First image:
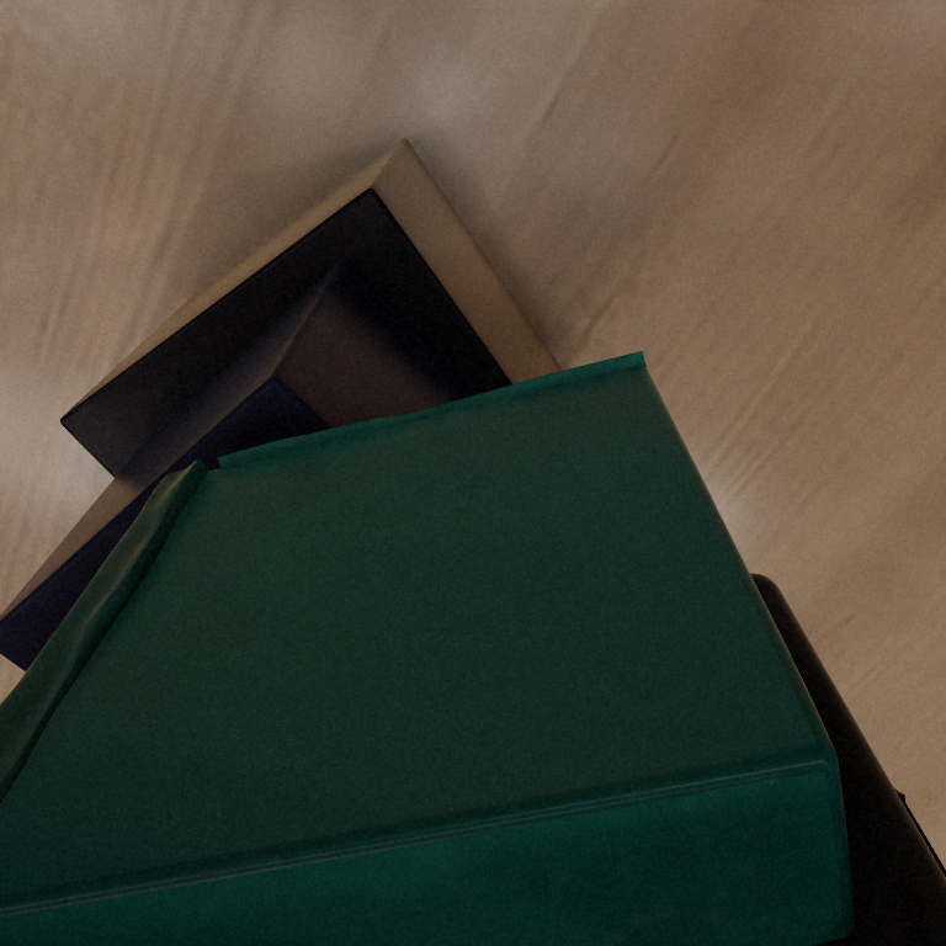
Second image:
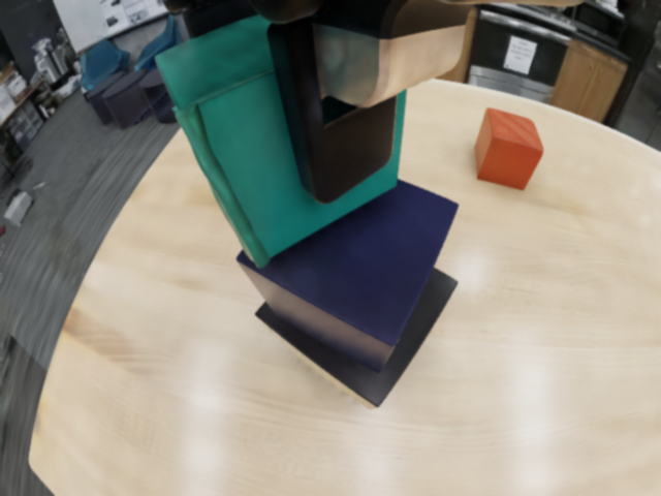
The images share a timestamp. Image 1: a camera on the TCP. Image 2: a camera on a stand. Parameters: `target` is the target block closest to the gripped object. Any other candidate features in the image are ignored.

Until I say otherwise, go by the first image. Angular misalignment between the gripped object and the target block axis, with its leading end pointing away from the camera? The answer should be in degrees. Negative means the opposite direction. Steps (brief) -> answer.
Leading end at (459, 607)
30 mm back along its center line: (448, 870)
If it were straight, that would be at (450, 871)
The difference has a component of 0.7 px towards the camera
At about 9.61 px/mm, that's 0.7 / 9.61 = 0.1 mm
Its tail end leans asin(0.1 / 30) = 0° that way
Final answer: 0
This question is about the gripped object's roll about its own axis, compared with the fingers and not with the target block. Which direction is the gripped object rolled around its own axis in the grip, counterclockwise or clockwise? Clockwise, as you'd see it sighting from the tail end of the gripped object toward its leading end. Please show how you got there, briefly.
Across its leading end, its midline runs from (252, 652) to (681, 558)
Square in the fingers, that would run from (261, 667) to (677, 541)
So it's rolled about 5° clockwise
Final answer: clockwise
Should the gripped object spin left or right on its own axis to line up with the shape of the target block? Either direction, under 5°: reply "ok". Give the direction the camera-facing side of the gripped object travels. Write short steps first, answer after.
Across its leading end, its midline runs from (252, 652) to (681, 558)
Matched to the target block, that would run from (305, 714) to (642, 479)
So it's rolled about 25° right
Final answer: left
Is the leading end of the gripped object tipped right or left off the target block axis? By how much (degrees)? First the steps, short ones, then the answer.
Leading end at (459, 607)
30 mm back along its center line: (448, 870)
If it were straight, that would be at (450, 871)
The difference has a component of 2.5 px left
At about 14.26 px/mm, that's 2.5 / 14.26 = 0.2 mm
Its tail end leans asin(0.2 / 30) = 0° that way
Final answer: 0°
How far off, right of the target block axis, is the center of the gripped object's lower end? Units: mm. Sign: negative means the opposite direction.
17.4
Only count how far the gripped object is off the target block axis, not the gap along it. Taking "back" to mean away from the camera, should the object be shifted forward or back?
back
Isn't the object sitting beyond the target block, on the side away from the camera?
No
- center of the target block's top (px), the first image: (285, 659)
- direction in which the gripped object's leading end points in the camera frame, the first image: [0.01, -0.47, 0.88]
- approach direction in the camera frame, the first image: [0.01, -0.47, 0.88]
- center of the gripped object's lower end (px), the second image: (291, 177)
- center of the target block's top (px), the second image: (353, 228)
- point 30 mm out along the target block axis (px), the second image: (350, 142)
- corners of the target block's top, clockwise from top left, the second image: (324, 151), (461, 202), (395, 348), (232, 258)
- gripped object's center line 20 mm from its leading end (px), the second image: (278, 124)
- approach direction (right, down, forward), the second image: [0.08, 0.53, 0.85]
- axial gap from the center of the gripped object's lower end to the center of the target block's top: 5.9 mm
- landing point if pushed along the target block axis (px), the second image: (295, 191)
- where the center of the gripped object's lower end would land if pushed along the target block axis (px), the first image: (460, 573)
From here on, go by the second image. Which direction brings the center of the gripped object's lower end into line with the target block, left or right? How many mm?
15.4 mm right
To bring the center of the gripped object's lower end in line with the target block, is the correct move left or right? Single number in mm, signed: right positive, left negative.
15.4
